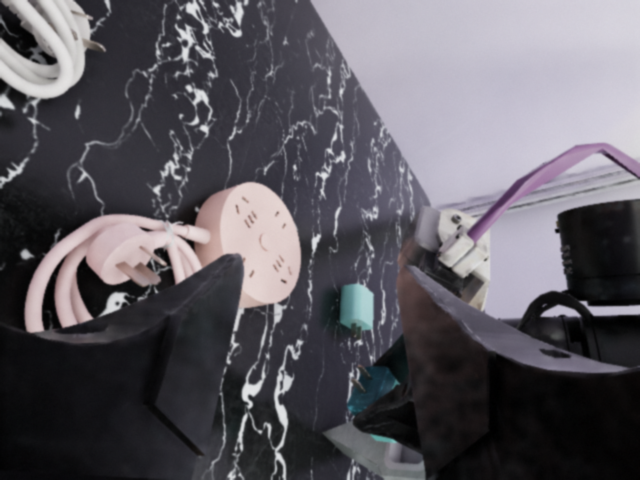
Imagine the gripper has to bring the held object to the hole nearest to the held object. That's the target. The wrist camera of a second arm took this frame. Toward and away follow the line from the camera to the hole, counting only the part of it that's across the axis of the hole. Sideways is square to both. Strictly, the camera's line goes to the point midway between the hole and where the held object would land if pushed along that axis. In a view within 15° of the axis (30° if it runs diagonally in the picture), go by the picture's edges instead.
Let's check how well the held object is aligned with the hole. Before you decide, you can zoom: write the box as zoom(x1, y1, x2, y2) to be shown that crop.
zoom(300, 310, 470, 480)
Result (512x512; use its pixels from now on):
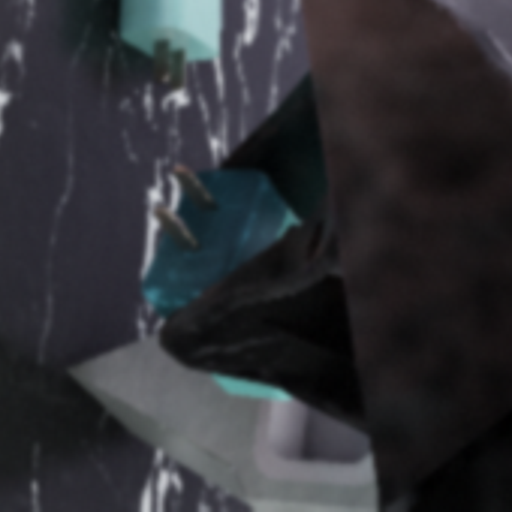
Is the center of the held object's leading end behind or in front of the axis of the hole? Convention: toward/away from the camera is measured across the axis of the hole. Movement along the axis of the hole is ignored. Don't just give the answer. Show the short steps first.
Leading end at (283, 334), hole at (326, 378)
Gap along the axis ≈ 25.7 mm
Pushed straight in, it lands at (318, 377)
Its miss has a component of 5.7 px away from the viewer
Scale that way ≈ 3.29 px/mm
Offset = 5.7 / 3.29 = 1.7 mm
So: Behind
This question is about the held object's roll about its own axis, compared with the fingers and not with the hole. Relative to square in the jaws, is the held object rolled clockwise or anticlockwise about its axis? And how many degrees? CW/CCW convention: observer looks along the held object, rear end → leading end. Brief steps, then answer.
Across its leading end, its midline runs from (259, 400) to (305, 274)
Square in the fingers, that would run from (271, 400) to (294, 274)
So it's rolled about 10° clockwise
So: Clockwise, 10°
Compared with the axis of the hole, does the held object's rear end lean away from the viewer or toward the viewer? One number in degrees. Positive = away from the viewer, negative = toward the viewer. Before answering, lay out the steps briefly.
If it were straight, the held object would be seen about 34° from end-on
It's seen about 46° from end-on
Its rear end leans 46 - 34 = 12° away from the viewer, so its leading end points toward the viewer
So: 12
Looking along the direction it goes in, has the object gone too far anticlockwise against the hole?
No
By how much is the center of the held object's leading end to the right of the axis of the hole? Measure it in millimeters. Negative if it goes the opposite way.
-1.6
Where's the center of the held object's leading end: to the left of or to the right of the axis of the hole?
Left
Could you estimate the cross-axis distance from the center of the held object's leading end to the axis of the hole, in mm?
2.3 mm
